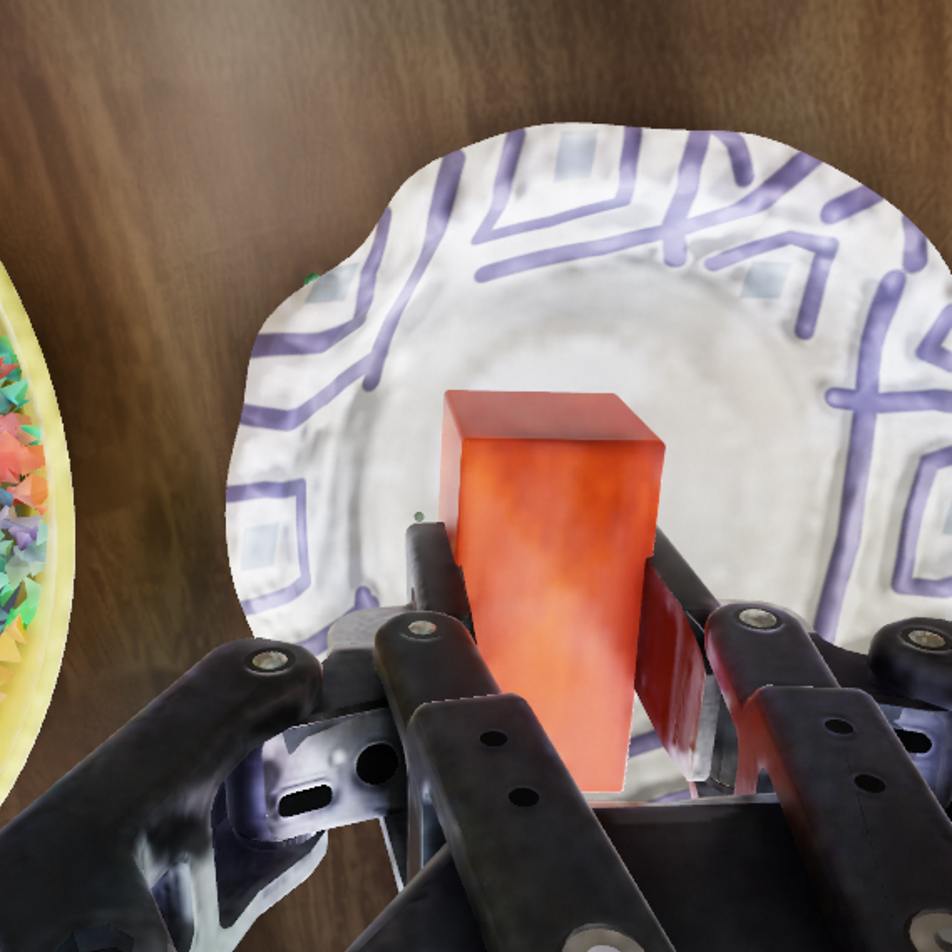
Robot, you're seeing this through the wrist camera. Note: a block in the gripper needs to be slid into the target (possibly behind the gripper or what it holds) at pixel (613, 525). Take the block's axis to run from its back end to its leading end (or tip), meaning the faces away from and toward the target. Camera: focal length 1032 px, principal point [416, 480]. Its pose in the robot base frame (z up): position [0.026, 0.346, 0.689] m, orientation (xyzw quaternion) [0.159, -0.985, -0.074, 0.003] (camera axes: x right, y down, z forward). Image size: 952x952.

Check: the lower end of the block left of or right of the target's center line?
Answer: Left
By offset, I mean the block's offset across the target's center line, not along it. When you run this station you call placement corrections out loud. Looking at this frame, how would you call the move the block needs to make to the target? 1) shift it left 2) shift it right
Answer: 2
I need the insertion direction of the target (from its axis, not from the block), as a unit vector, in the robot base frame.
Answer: [0.00, 0.00, -1.00]
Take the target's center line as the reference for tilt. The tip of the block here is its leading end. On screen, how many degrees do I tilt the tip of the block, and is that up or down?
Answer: 11°, down
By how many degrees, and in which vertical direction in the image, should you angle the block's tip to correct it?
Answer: 11° down
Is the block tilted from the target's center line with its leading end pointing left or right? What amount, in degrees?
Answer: Left, 5 degrees
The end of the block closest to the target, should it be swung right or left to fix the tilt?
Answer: It should be swung right.
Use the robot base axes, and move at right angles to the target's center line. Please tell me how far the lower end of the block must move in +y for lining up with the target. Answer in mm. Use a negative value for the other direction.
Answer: -8.0
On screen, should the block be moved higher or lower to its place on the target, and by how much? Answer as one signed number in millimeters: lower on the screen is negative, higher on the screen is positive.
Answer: +2.1 mm
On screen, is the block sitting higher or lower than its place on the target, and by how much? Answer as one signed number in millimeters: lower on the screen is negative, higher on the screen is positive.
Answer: -2.1 mm
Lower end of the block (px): [518, 554]
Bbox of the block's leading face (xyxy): [428, 388, 617, 701]
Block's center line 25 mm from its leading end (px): [545, 619]
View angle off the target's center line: 15 degrees
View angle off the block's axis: 26 degrees
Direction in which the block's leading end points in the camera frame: [-0.07, -0.33, 0.94]
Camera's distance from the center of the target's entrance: 19.9 cm
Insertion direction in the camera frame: [0.02, -0.15, 0.99]
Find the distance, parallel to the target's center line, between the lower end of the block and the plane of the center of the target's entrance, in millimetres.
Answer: Unclear from nearly end-on: probably 8 to 29 mm. A side view would help.
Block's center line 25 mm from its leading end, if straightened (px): [531, 590]
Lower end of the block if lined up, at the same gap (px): [628, 542]
